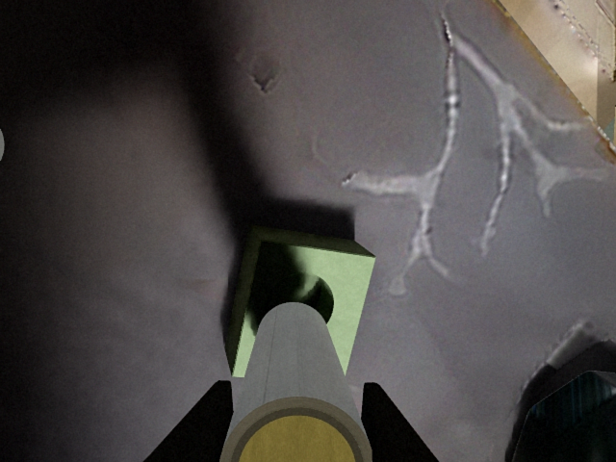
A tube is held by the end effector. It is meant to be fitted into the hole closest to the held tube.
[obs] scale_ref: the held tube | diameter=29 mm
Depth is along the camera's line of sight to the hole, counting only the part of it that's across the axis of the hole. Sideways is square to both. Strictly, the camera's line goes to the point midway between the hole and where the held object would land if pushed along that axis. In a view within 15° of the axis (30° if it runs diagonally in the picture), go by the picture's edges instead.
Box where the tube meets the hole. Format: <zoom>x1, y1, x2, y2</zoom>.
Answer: <zoom>220, 202, 480, 462</zoom>
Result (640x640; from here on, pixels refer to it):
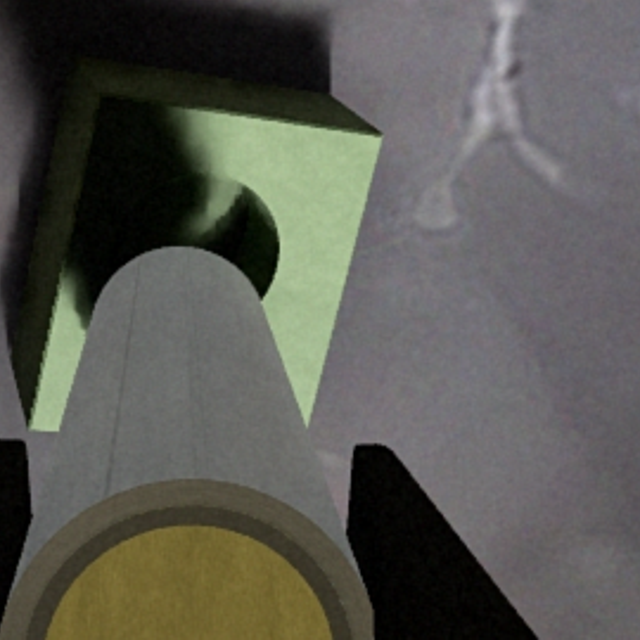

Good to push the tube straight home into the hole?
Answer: No. Tilt the tube's rear end 5 degrees right and 19 degrees to the far side, pivoting on its leading end. Shift the tube 8.5 mm right and 7.7 mm to the near side. Then slide it straight in.

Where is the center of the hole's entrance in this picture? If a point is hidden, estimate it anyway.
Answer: [194, 259]

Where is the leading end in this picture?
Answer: [178, 334]

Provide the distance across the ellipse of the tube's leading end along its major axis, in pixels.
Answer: 177

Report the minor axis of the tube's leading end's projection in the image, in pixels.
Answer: 174

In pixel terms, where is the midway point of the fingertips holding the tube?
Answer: [189, 495]

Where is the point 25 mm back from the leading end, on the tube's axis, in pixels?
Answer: [180, 374]

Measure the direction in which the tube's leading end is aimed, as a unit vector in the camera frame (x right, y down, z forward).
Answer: [-0.04, -0.02, 1.00]

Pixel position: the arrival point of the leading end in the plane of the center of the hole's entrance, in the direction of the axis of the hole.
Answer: [171, 321]
